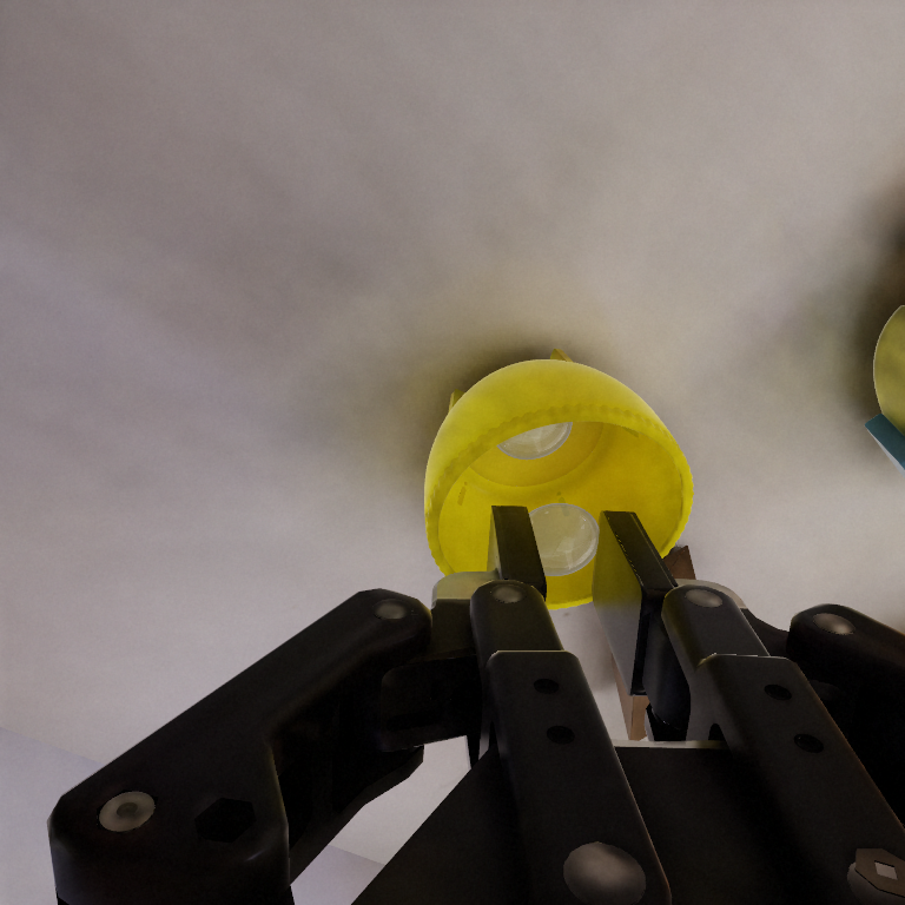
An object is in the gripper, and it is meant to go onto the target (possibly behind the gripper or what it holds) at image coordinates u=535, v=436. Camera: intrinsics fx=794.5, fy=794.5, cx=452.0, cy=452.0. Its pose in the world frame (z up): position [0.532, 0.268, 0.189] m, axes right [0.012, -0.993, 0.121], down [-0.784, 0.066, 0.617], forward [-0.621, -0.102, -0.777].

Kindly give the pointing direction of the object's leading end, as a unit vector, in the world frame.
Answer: [0.03, -0.11, -0.99]

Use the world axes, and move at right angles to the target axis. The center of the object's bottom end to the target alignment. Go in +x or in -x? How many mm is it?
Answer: 8.5 mm +x

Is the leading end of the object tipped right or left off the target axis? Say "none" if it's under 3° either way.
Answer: Right

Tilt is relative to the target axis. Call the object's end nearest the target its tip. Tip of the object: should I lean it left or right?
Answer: Left.

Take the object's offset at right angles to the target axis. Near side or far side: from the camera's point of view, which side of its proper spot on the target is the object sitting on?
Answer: Far side

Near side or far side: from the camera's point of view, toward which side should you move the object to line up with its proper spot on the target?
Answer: Near side

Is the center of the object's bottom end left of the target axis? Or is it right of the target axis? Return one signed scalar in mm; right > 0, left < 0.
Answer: -2.6

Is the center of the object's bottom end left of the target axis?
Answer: Yes

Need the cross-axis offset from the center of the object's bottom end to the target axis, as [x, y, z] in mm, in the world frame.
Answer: [8.5, 0.1, 0.0]

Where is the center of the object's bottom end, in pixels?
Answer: (554, 531)

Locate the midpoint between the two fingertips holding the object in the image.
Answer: (556, 551)

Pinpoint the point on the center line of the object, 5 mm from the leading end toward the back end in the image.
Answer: (557, 548)

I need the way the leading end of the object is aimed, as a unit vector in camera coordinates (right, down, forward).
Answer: [-0.01, -0.64, 0.77]

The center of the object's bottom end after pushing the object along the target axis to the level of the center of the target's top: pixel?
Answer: (533, 464)

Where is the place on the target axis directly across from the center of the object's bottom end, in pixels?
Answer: (557, 502)

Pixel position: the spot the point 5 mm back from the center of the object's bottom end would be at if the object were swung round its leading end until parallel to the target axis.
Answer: (560, 547)
